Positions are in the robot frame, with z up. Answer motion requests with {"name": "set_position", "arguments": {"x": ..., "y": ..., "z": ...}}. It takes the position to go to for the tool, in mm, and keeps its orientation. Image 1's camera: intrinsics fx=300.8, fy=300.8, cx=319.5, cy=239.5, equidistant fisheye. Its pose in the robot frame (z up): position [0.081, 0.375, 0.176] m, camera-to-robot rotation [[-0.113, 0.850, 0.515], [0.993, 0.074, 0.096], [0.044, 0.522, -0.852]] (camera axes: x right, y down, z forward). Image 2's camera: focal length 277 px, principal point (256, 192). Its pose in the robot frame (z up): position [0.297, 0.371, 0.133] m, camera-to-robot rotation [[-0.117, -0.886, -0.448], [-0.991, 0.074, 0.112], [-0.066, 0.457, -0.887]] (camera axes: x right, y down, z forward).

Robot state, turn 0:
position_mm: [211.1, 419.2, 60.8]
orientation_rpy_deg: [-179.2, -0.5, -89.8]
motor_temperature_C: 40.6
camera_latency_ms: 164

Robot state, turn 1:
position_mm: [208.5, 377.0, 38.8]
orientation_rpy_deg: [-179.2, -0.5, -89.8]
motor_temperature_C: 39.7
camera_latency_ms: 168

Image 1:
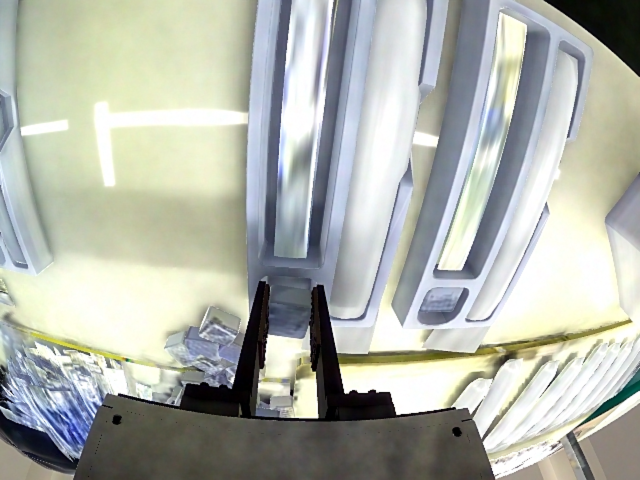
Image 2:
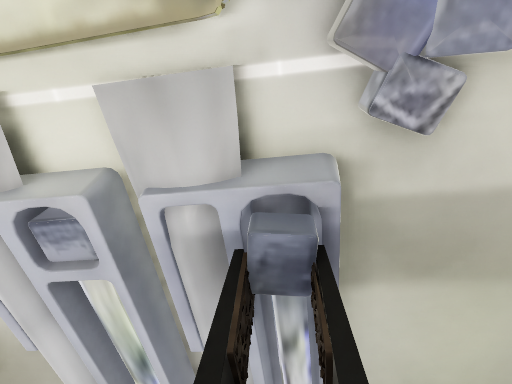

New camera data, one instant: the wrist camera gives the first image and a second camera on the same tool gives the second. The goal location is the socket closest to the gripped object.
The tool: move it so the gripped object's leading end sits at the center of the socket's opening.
{"name": "set_position", "arguments": {"x": 208.6, "y": 376.5, "z": 34.3}}
